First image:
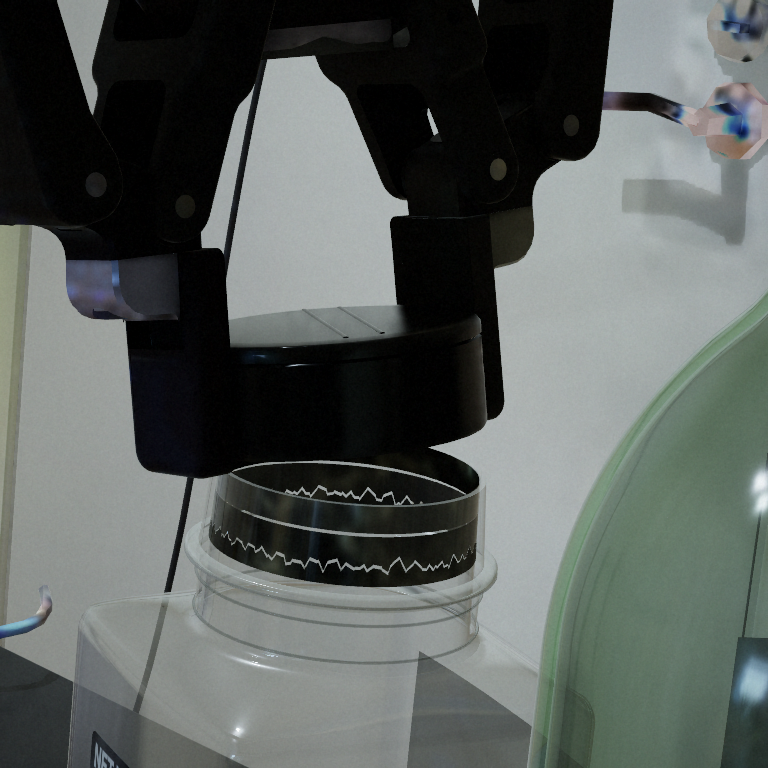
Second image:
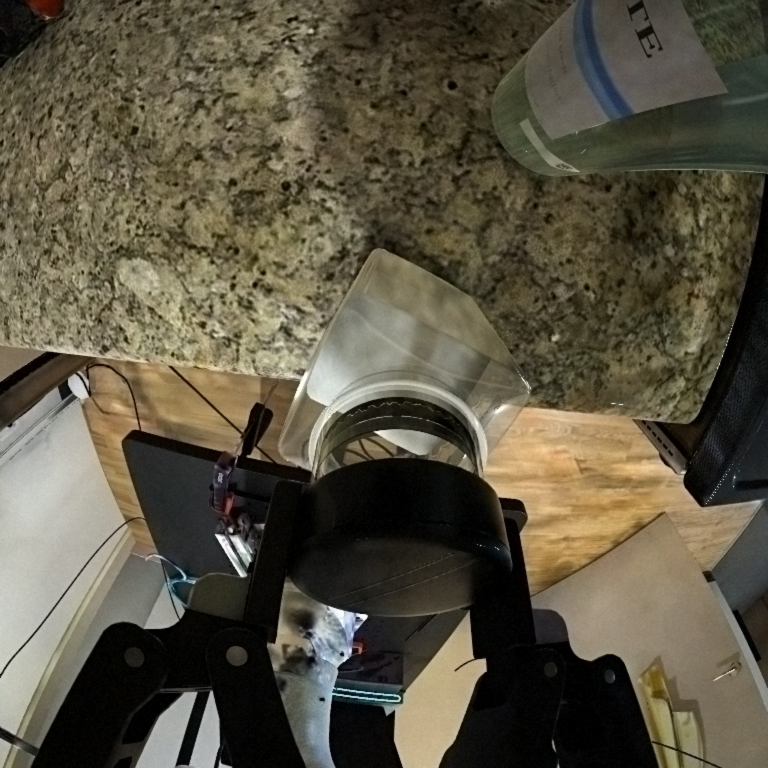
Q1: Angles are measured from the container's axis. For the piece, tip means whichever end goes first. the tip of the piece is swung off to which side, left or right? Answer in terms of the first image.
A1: right
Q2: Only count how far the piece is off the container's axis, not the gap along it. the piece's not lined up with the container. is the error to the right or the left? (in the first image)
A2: to the left
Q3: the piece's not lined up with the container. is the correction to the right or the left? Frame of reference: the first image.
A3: to the right
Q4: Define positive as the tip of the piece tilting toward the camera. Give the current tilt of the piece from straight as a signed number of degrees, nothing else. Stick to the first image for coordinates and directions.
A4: 5.1
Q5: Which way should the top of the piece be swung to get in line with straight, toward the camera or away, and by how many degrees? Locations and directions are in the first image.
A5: Toward the camera, 5.1°
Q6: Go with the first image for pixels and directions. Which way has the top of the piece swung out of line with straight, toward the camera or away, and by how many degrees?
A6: Away from the camera, 5.1°
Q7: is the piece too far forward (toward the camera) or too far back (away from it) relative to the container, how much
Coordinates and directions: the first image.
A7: too far back, 2 mm
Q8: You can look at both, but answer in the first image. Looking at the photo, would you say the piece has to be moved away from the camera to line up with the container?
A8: No
